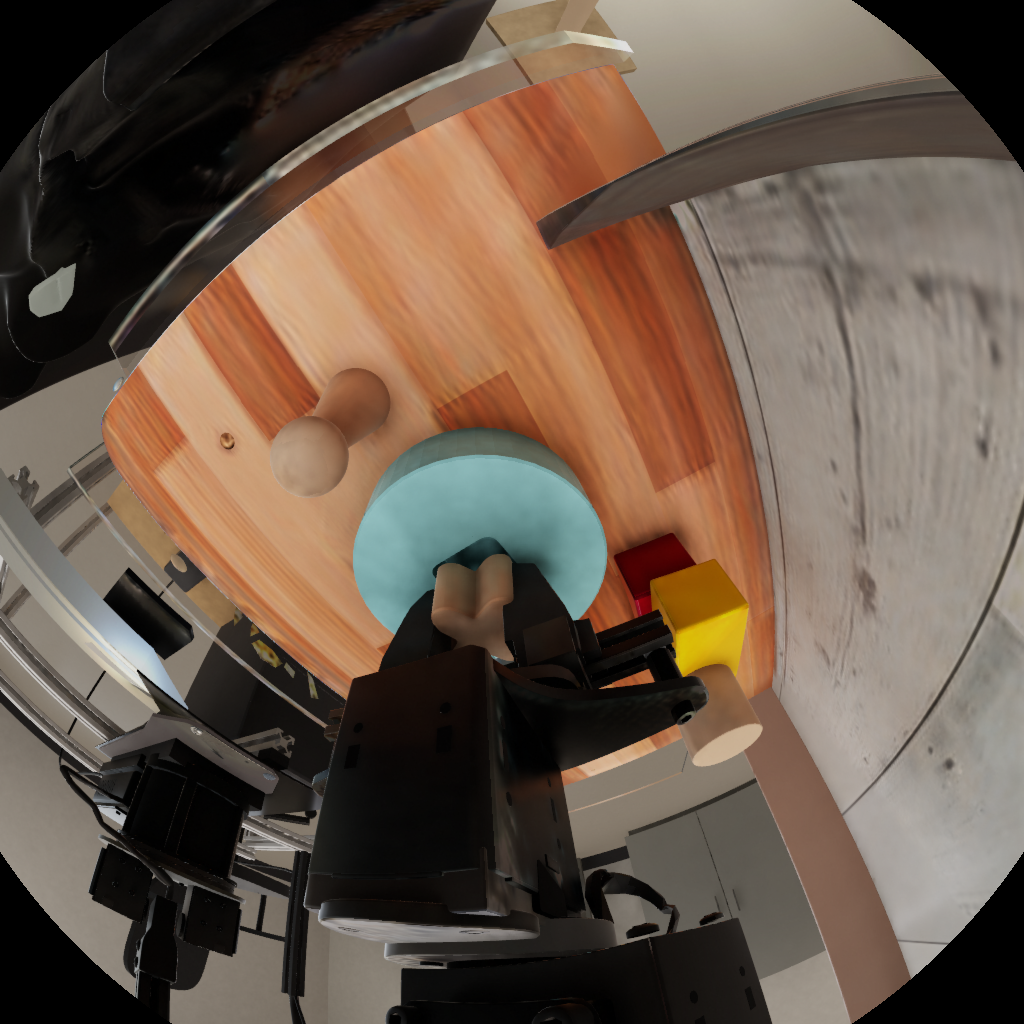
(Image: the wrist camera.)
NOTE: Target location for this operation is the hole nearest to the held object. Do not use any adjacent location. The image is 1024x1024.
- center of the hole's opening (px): (481, 576)
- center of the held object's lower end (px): (480, 589)
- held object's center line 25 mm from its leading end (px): (481, 637)
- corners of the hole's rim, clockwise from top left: (427, 570), (489, 531), (533, 582), (474, 615)
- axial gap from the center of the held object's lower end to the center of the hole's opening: 4 mm
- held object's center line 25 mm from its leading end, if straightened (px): (484, 642)
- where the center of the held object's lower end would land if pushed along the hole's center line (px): (480, 582)
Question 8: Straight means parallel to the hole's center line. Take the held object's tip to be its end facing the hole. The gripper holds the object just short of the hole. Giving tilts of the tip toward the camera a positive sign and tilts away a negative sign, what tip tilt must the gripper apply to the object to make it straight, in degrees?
+4.6°
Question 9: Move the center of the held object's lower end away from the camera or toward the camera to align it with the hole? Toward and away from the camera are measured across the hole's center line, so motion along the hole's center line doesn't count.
toward
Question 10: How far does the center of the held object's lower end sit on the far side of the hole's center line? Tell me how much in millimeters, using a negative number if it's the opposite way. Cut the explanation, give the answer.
3
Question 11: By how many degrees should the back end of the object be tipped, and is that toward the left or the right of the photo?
1.6°, toward the right.
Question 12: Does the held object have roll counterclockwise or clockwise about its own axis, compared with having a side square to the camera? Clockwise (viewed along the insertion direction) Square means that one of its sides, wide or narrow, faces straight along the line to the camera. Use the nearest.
counterclockwise
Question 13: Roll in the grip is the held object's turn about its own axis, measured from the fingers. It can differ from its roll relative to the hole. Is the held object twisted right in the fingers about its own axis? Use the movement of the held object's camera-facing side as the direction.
yes
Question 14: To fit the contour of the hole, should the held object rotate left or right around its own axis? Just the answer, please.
left
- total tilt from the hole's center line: 4.9 degrees
